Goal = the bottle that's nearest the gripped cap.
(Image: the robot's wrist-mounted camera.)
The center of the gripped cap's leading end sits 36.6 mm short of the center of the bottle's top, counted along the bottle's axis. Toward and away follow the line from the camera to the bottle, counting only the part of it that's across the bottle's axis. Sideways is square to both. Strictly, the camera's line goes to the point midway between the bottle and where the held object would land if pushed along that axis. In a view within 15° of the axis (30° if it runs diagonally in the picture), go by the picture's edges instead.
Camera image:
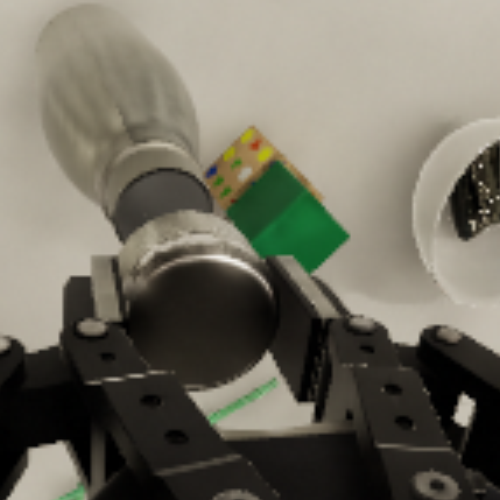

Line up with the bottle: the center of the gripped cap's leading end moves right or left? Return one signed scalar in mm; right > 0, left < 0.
2.6

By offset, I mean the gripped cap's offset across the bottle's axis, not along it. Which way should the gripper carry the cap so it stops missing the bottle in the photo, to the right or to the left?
It should carry it to the right.

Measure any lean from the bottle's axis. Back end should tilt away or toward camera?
away

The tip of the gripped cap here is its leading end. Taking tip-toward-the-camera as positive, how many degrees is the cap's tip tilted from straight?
-9 degrees

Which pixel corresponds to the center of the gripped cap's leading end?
(183, 280)

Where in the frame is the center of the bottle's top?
(163, 215)

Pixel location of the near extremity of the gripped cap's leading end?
(154, 217)

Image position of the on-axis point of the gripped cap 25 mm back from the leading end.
(202, 323)

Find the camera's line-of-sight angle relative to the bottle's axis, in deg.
29°

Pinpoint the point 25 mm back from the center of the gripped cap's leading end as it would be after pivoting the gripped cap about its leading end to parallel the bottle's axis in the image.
(207, 336)

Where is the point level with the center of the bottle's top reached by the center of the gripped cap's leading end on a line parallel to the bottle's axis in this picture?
(156, 219)

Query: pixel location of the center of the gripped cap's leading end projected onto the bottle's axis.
(192, 275)
